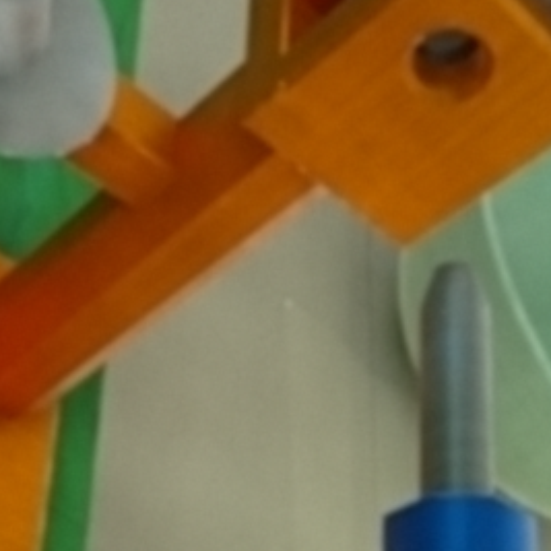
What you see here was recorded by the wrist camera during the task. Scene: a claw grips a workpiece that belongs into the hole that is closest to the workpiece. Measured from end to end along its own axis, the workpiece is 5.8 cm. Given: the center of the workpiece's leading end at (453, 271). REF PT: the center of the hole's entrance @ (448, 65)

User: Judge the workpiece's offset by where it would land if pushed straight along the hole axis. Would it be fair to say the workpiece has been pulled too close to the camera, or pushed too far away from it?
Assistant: pushed
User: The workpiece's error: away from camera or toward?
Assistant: Away from the camera.
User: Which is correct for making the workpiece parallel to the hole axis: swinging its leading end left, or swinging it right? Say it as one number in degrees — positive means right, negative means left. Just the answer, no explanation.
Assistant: 0
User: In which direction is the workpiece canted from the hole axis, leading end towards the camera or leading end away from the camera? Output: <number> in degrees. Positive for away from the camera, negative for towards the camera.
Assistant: -6
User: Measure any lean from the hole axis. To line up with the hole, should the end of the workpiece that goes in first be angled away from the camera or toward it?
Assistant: away
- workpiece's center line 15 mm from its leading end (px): (455, 424)
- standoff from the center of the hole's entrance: 18.8 mm
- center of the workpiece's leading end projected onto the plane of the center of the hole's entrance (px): (450, 113)
